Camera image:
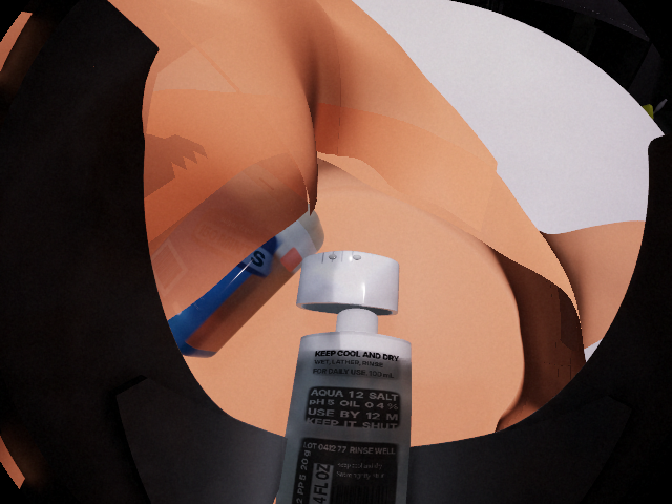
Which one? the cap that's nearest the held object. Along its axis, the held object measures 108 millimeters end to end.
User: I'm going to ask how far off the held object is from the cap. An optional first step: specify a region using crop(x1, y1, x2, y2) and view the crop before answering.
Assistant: crop(290, 260, 490, 460)
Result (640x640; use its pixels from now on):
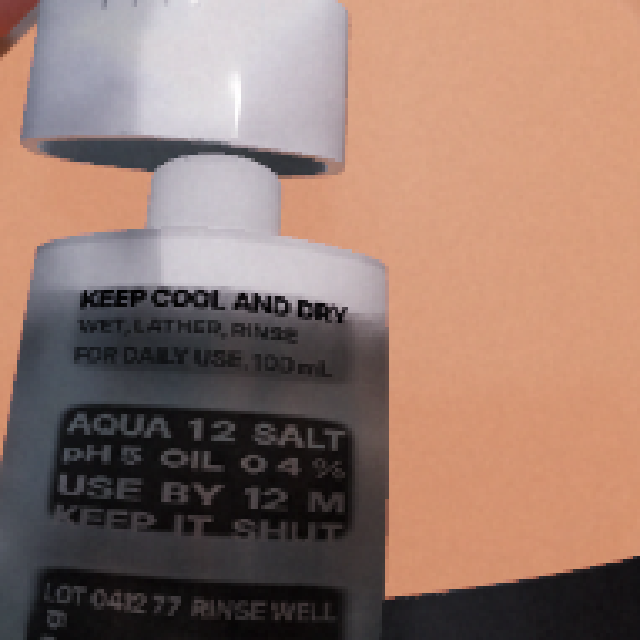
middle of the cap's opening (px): (180, 158)
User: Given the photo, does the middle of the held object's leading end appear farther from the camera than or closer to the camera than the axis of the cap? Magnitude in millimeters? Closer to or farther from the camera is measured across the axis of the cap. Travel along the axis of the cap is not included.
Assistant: Can't tell exactly from this view: probably between 6.0 mm closer and 5.0 mm farther. A closer look or another angle would help.
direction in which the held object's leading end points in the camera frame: [0.10, -0.77, 0.63]
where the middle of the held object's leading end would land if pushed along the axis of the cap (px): (218, 158)
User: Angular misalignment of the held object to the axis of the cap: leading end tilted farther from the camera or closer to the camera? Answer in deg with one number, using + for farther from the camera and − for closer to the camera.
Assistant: +17
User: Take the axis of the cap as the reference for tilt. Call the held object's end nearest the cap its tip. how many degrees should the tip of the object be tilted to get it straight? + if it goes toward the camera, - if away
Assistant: +17°
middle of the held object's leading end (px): (216, 184)
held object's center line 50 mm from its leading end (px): (185, 561)
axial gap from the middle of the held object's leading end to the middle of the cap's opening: 3.5 mm
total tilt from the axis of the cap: 17 degrees
